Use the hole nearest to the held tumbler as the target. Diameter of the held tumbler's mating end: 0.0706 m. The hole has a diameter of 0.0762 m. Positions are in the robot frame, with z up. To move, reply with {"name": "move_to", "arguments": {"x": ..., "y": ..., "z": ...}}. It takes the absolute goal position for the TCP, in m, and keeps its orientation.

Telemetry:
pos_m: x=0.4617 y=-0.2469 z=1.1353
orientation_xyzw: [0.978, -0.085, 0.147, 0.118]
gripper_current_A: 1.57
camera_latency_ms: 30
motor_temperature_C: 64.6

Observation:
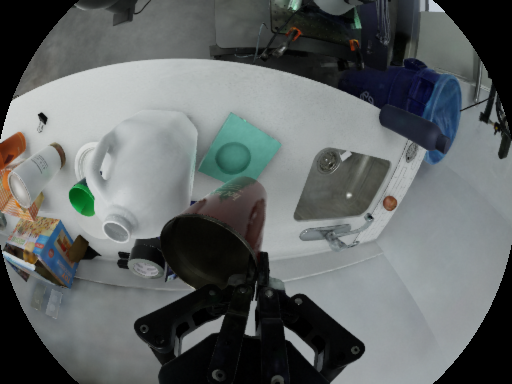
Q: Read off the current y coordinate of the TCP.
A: -0.2469
